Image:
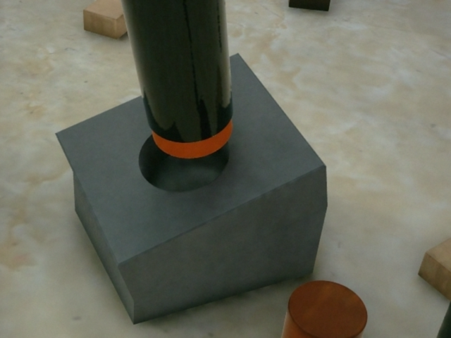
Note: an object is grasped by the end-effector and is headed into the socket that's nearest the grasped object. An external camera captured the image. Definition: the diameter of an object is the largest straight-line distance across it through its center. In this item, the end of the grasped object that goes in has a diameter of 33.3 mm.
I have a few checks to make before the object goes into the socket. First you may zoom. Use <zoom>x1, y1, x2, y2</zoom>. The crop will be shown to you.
<zoom>110, 0, 380, 270</zoom>
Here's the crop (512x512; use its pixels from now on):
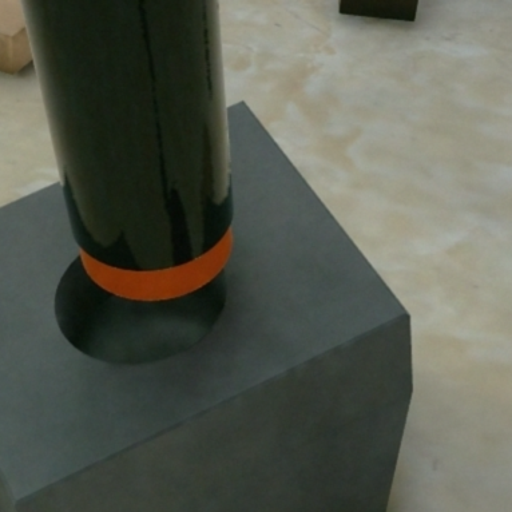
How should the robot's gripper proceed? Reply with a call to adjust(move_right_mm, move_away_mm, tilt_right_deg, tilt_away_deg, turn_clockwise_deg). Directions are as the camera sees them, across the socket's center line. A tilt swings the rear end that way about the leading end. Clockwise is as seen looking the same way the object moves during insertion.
adjust(-5.8, -0.2, -4, -4, 0)
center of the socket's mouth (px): (140, 293)
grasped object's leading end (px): (157, 248)
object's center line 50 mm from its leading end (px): (128, 49)
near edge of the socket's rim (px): (157, 360)
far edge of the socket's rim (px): (124, 231)
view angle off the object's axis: 46°
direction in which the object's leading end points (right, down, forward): [0.07, 0.68, 0.73]
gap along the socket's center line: 12.1 mm
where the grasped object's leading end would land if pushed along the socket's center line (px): (166, 285)
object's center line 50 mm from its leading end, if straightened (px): (111, 66)
